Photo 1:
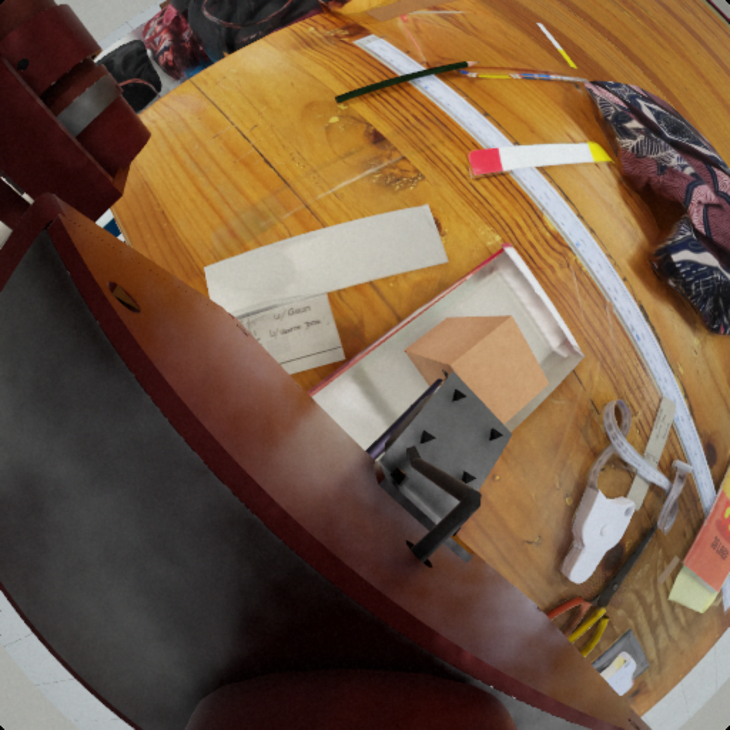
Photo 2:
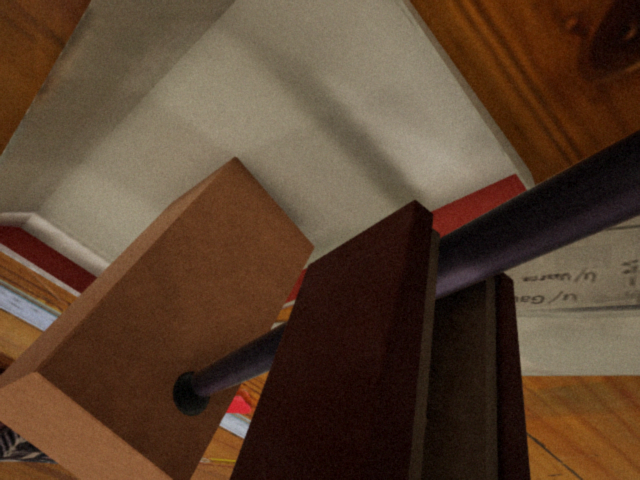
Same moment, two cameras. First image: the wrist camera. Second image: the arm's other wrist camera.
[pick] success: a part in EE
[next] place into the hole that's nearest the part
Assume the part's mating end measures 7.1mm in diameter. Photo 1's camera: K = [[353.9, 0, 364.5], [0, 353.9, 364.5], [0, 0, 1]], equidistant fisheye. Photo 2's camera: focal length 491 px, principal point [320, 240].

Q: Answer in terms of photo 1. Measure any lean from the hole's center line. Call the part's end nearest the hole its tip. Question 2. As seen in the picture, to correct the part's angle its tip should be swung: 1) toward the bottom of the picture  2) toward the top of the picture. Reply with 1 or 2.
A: 1
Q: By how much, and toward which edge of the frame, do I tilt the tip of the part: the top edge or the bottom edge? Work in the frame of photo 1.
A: 8° toward the bottom edge
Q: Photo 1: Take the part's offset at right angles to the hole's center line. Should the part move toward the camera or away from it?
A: toward
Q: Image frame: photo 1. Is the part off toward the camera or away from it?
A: away
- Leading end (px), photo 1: [443, 381]
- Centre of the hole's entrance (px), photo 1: [448, 378]
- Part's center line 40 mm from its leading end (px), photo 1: [387, 438]
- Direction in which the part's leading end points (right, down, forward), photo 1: [0.71, -0.70, 0.05]
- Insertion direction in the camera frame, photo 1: [0.80, -0.60, 0.04]
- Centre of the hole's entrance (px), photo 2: [192, 393]
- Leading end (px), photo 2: [201, 383]
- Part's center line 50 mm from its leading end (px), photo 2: [335, 319]
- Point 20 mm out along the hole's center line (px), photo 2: [244, 378]
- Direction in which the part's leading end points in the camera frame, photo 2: [-0.62, 0.41, 0.67]
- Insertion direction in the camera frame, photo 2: [-0.72, 0.35, 0.60]
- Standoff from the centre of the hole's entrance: 3 mm
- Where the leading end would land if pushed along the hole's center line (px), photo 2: [194, 385]
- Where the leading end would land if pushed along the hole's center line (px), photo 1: [448, 378]
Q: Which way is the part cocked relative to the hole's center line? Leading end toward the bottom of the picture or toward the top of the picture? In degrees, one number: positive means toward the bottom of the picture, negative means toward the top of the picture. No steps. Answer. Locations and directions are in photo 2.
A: 4
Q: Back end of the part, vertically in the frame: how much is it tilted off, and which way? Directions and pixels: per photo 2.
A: 4°, up
